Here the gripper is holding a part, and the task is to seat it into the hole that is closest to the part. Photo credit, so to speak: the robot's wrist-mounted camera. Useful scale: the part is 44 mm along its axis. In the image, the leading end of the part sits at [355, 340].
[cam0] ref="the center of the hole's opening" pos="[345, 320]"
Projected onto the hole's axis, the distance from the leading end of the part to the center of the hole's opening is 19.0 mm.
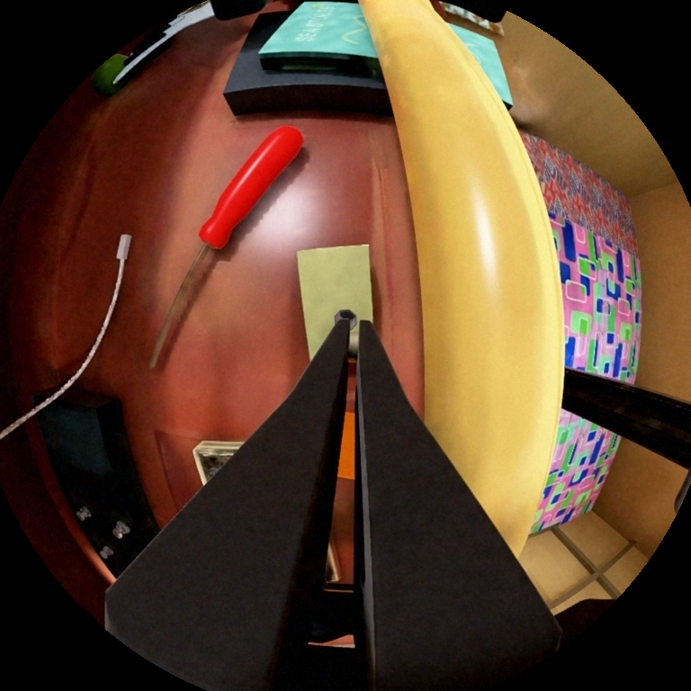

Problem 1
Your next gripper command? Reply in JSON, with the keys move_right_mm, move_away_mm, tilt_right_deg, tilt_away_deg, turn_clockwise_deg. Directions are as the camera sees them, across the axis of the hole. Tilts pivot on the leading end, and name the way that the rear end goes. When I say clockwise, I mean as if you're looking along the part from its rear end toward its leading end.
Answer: {"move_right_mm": -5.9, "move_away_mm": -1.3, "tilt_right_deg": 1, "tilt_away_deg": 17, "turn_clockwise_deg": 0}
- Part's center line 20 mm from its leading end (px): [354, 345]
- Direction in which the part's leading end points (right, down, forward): [0.05, -0.11, 0.99]
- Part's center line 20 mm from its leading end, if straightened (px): [351, 362]
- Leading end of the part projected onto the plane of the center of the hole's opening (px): [357, 325]
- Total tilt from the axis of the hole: 17 degrees
